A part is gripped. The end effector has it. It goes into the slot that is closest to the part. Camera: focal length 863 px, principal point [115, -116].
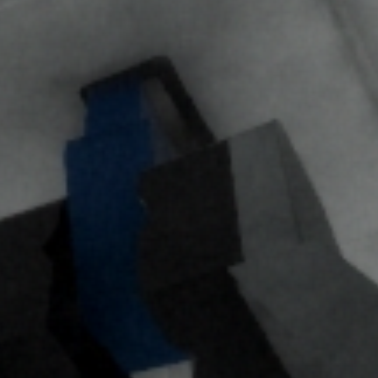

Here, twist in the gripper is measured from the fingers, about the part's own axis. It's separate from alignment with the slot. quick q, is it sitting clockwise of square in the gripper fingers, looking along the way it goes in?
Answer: yes
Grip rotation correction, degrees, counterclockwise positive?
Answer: +5°
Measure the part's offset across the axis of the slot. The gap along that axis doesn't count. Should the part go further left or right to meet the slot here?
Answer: right
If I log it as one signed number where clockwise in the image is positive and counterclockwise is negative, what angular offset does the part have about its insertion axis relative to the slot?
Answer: 6°
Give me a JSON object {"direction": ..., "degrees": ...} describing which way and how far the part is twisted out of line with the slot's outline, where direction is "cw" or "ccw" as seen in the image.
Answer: {"direction": "cw", "degrees": 6}
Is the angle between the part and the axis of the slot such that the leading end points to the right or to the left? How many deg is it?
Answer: 1° left
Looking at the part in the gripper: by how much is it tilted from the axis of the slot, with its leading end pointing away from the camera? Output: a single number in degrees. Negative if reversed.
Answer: -1
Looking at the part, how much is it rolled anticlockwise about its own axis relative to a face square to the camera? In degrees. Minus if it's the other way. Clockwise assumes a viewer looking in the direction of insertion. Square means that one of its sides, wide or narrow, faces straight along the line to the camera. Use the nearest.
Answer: 19
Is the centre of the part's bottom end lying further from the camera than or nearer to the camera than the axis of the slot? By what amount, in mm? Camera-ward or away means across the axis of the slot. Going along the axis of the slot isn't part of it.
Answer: 2 mm nearer
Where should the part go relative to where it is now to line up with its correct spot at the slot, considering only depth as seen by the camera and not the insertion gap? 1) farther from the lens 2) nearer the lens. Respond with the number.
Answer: 1
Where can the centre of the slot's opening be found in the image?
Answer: [164, 144]
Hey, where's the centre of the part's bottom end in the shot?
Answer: [140, 138]
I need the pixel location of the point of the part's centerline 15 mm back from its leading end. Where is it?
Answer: [141, 237]
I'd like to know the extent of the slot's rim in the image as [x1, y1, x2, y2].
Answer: [100, 75, 224, 208]
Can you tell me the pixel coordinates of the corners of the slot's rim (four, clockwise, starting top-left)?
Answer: [100, 96], [157, 75], [224, 189], [170, 208]
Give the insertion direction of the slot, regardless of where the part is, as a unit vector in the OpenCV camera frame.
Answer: [0.04, -0.42, 0.91]
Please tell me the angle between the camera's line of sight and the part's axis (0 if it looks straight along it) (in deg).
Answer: 42
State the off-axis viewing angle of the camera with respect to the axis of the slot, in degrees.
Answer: 41
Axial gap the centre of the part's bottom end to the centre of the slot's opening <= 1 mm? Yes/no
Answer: Yes
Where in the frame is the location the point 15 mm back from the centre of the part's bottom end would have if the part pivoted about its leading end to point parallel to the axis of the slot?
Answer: [138, 235]
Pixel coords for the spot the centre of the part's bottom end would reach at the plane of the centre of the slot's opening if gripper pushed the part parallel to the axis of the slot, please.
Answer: [140, 133]
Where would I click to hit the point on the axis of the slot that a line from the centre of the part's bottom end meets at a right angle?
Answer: [164, 149]
